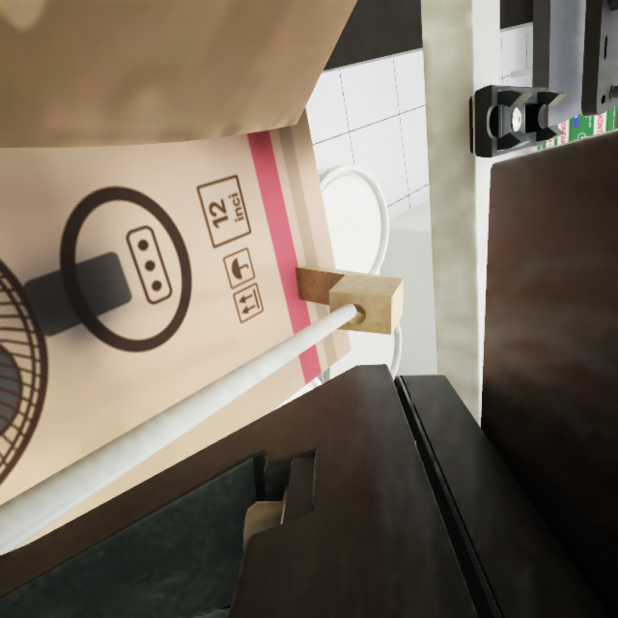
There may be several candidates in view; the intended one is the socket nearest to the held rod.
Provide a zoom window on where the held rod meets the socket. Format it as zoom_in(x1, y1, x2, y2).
zoom_in(290, 260, 390, 360)
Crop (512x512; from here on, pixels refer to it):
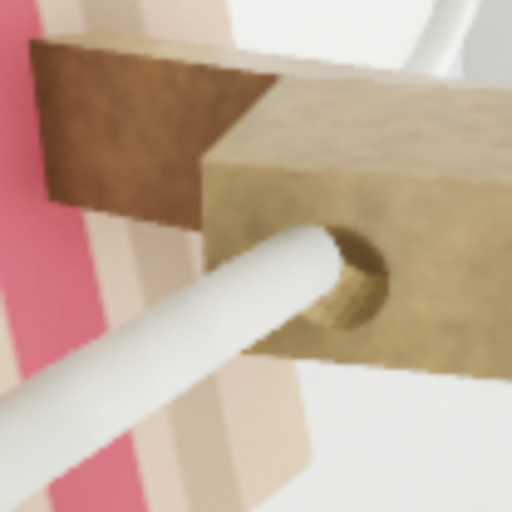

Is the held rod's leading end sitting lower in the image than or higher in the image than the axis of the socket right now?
Higher

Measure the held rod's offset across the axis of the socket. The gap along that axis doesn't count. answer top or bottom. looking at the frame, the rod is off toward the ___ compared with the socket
top

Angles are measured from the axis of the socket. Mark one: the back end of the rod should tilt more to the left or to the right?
right

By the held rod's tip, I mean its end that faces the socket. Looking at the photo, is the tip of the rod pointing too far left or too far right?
It's pointing too far right.

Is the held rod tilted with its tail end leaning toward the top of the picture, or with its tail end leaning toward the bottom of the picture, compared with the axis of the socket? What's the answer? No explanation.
Up

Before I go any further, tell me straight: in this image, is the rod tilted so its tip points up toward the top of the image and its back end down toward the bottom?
No

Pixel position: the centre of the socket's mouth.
[335, 278]

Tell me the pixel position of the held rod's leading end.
[304, 261]

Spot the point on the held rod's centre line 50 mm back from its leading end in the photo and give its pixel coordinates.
[104, 387]

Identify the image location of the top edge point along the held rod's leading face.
[307, 224]

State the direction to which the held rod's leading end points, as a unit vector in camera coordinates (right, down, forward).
[0.39, -0.19, 0.90]

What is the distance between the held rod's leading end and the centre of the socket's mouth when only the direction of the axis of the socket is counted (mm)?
2.5 mm

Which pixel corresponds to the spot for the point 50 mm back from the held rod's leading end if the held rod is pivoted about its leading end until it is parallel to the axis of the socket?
[128, 483]

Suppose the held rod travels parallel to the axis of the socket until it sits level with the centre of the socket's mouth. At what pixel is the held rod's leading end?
[312, 252]

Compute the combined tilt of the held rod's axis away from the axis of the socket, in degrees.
9.2°
